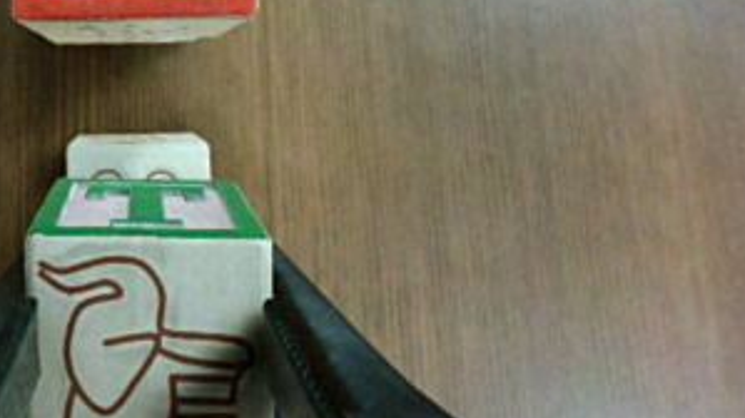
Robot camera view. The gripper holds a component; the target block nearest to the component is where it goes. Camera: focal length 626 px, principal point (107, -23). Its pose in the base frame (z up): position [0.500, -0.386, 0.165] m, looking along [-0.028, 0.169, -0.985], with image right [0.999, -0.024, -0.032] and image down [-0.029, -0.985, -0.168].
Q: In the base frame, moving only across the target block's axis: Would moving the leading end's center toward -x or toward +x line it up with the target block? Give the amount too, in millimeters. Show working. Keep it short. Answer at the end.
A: Move to the right ≈ -0.4 mm, along [1.00, -0.02, 0.00]
Move toward the bottom of the picture ≈ -2.8 mm, along [-0.02, -1.00, 0.00]
x: -0.4 × 1.0 + -2.8 × -0.02 = -0.3 mm
Answer: -x, 0.3 mm

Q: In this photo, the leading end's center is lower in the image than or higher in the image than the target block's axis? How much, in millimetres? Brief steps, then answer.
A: Leading end at (144, 271), target block at (139, 220)
Gap along the axis ≈ 25.5 mm
Pushed straight on, it lands at (141, 234)
Its miss has a component of 14.6 px toward the bottom of the picture
Scale that way ≈ 5.15 px/mm
Offset = 14.6 / 5.15 = 2.8 mm
Answer: Lower, 2.8 mm

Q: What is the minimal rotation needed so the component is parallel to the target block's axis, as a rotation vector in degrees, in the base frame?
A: [-5, 1, 0]

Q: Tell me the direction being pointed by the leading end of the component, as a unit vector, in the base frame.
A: [0.02, 0.08, -1.00]

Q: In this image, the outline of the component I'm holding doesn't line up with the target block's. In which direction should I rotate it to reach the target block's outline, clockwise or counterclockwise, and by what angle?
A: Counterclockwise, 2°.

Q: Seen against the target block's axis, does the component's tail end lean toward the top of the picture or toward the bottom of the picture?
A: Down

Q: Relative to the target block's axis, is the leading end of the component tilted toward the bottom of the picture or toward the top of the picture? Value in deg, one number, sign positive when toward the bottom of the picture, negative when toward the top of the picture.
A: -5
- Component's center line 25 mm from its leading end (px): (147, 348)
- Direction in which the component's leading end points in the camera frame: [0.05, 0.09, 0.99]
